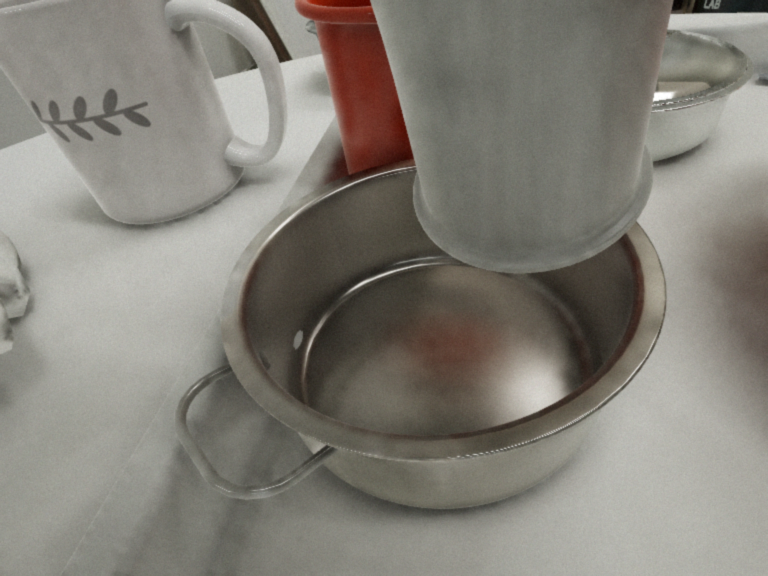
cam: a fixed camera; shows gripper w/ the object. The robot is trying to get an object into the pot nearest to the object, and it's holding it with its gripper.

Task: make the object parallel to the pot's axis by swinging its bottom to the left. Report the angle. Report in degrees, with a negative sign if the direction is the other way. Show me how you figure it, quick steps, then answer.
Bottom at (523,182)
30 mm back along its center line: (517,45)
If it were straight, that would be at (535,20)
The difference has a component of 21.9 px to the left
At about 6.64 px/mm, that's 21.9 / 6.64 = 3.3 mm
Its back end leans asin(3.3 / 30) = 6° that way, so its bottom points to the right
Answer: 6
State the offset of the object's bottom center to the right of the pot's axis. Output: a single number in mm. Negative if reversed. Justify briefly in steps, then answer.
Bottom at (523,182), pot at (426,256)
Gap along the axis ≈ 15.7 mm
Pushed straight in, it lands at (519,241)
Its miss has a component of 93.0 px to the right
Scale that way ≈ 4.34 px/mm
Offset = 93.0 / 4.34 = 21.4 mm
Answer: 21.4
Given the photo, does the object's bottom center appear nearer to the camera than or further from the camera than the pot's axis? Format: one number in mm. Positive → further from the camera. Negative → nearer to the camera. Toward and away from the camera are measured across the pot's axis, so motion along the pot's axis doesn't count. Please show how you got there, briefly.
Bottom at (523,182), pot at (426,256)
Gap along the axis ≈ 15.7 mm
Pushed straight in, it lands at (519,241)
Its miss has a component of 12.3 px further from the camera
Scale that way ≈ 2.7 px/mm
Offset = 12.3 / 2.7 = 4.6 mm
Answer: 4.6
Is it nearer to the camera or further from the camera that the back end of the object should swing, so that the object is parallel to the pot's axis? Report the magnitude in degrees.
further, 15°
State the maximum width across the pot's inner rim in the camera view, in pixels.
404 px
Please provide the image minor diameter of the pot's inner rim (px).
271 px
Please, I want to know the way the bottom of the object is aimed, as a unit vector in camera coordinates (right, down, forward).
[0.29, 0.51, 0.81]
